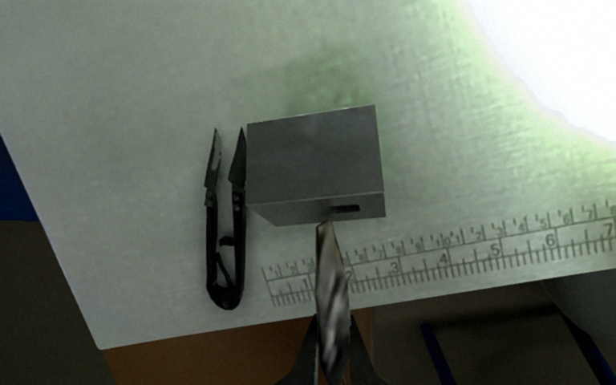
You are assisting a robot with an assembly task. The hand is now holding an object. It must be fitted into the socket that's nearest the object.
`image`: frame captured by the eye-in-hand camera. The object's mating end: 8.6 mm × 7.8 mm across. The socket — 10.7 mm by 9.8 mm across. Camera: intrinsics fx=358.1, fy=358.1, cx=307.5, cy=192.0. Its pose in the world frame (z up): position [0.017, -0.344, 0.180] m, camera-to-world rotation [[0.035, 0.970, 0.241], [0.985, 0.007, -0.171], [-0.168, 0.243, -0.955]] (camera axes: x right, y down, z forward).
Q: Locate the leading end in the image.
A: (326, 218)
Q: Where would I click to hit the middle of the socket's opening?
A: (344, 209)
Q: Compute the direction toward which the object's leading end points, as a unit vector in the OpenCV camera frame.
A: [-0.04, -1.00, 0.08]
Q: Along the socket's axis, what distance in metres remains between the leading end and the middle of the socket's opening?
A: 0.0011 m
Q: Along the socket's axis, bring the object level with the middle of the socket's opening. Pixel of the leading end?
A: (326, 215)
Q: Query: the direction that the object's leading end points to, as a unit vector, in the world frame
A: [-0.95, -0.06, -0.31]
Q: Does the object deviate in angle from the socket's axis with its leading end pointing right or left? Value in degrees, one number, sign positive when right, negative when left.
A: 1
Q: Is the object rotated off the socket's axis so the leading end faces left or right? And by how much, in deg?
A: right, 1°
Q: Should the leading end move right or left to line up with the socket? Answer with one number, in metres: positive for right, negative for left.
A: 0.0065
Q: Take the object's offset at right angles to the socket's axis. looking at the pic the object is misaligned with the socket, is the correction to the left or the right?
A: to the right
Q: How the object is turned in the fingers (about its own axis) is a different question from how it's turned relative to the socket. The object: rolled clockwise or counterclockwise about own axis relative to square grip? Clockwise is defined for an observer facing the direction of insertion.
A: clockwise
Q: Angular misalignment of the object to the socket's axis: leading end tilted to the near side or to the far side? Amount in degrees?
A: near side, 14°
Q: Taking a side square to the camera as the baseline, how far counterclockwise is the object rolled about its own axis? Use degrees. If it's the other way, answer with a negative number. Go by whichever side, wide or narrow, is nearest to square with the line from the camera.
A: -8
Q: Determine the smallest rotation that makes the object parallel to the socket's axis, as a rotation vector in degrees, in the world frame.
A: [0, -14, 2]
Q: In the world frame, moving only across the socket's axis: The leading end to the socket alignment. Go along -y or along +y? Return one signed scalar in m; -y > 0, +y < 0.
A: -0.0069
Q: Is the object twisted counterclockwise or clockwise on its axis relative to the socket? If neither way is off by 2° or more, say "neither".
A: clockwise
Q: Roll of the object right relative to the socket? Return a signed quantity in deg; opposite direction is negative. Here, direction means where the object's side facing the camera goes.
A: 17
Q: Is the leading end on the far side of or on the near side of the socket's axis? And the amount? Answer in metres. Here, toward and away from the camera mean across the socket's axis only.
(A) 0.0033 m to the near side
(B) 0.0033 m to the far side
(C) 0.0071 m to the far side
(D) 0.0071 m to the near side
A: C
